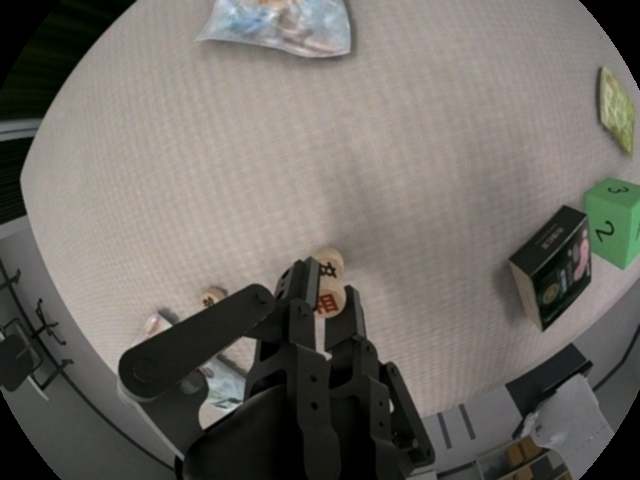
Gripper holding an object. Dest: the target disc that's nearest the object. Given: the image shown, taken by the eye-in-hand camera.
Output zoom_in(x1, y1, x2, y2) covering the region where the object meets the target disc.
zoom_in(270, 220, 370, 320)
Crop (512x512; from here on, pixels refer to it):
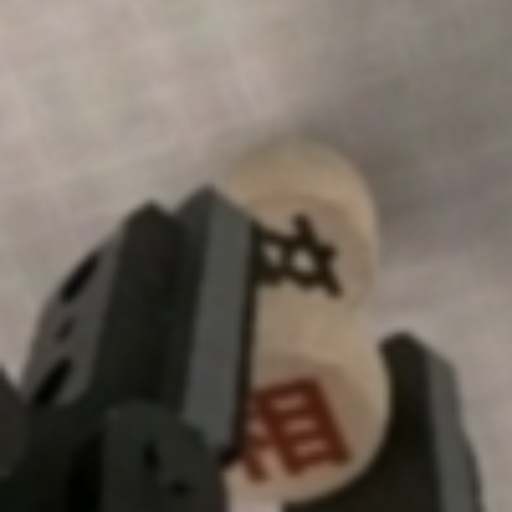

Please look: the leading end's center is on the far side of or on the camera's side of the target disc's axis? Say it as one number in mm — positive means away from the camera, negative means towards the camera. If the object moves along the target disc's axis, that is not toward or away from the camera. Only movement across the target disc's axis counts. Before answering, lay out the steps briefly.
Leading end at [274, 363], target disc at [287, 268]
Gap along the axis ≈ 31.6 mm
Pushed straight on, it lands at [286, 238]
Its miss has a component of 29.3 px towards the camera
Scale that way ≈ 6.73 px/mm
Offset = 29.3 / 6.73 = 4.4 mm
Answer: -4.4

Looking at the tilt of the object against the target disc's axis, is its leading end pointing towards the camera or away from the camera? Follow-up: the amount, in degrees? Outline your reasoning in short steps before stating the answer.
Leading end at [274, 363]
10 mm back along its center line: [270, 427]
If it were straight, that would be at [269, 414]
The difference has a component of 13.7 px away from the camera
At about 7.98 px/mm, that's 13.7 / 7.98 = 1.7 mm
Its rear end leans asin(1.7 / 10) = 10° that way, so its leading end points towards the camera
Answer: towards, 10 degrees
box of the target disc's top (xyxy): [201, 189, 374, 342]
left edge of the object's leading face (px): [167, 355]
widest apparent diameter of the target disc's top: 173 px
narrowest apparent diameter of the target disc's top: 153 px
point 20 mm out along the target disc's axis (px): [281, 344]
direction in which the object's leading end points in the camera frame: [0.05, -0.49, 0.87]
